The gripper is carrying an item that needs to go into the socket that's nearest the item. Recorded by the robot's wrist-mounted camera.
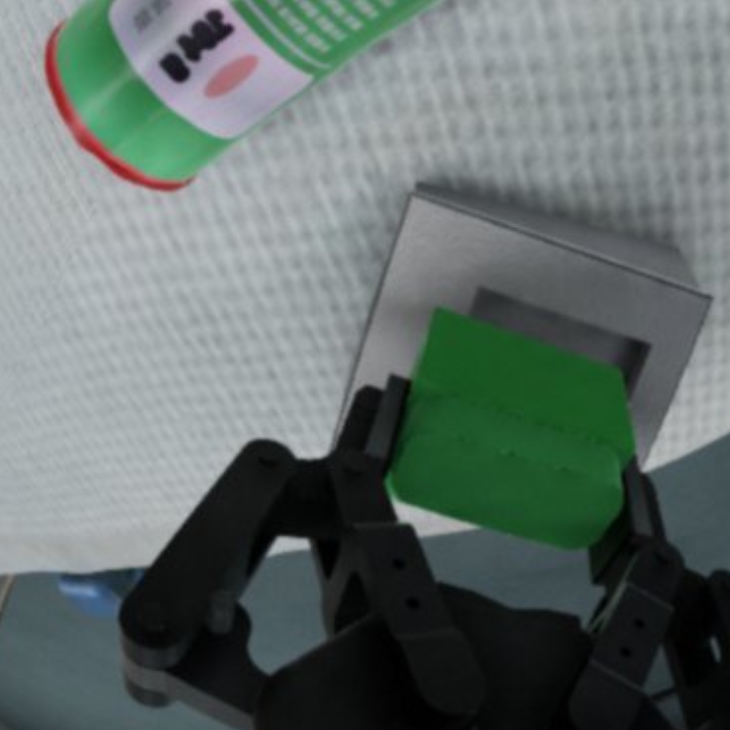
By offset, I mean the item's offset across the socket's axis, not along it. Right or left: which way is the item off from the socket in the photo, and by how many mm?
Left, 13.1 mm

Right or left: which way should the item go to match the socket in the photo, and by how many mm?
Right, 13.1 mm

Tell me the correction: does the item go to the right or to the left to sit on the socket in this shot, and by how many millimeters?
To the right, 13.1 millimeters

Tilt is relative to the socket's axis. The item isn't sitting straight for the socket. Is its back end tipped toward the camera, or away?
Away

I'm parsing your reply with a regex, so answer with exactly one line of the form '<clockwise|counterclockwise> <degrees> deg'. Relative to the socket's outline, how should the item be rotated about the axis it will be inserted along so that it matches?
counterclockwise 2 deg

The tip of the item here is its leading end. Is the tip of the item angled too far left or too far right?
Too far right
